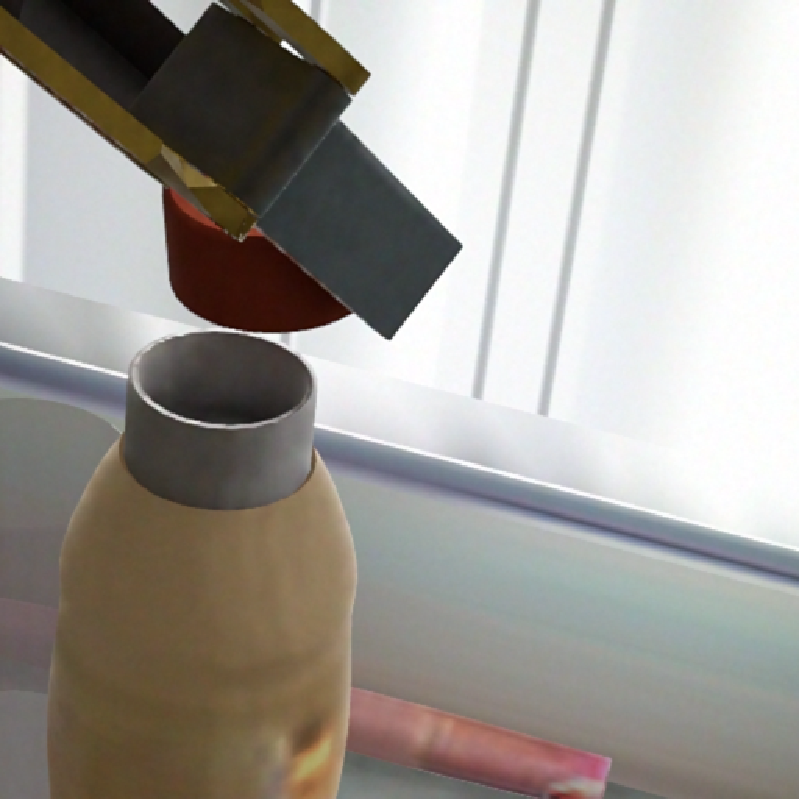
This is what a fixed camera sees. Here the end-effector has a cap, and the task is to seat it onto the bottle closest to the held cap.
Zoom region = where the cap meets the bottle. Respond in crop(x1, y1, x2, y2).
crop(130, 110, 590, 570)
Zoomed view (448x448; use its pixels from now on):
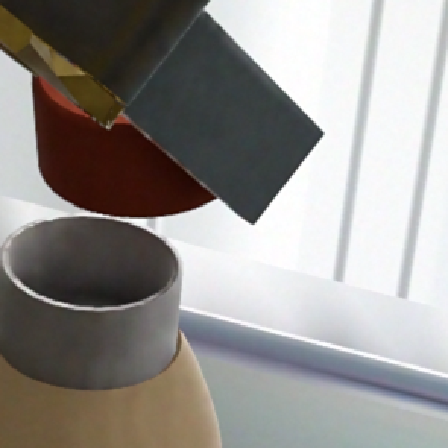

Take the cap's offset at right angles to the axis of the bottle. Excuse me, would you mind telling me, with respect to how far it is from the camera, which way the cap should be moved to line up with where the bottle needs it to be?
Nearer the camera

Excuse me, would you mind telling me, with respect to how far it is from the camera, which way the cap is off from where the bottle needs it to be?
Too far from the camera

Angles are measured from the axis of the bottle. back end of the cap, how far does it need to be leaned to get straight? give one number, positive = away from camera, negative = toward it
+5°

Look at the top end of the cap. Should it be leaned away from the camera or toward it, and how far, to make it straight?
Away from the camera, 5 degrees

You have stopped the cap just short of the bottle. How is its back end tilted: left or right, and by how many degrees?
Left, 7°

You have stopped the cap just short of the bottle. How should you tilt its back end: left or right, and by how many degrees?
Right, 7°
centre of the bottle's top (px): (91, 261)
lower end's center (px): (143, 156)
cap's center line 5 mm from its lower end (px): (142, 134)
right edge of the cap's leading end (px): (249, 155)
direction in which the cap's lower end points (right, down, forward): [0.01, 0.79, 0.62]
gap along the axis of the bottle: 23.4 mm
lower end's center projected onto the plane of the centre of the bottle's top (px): (134, 259)
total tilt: 8°
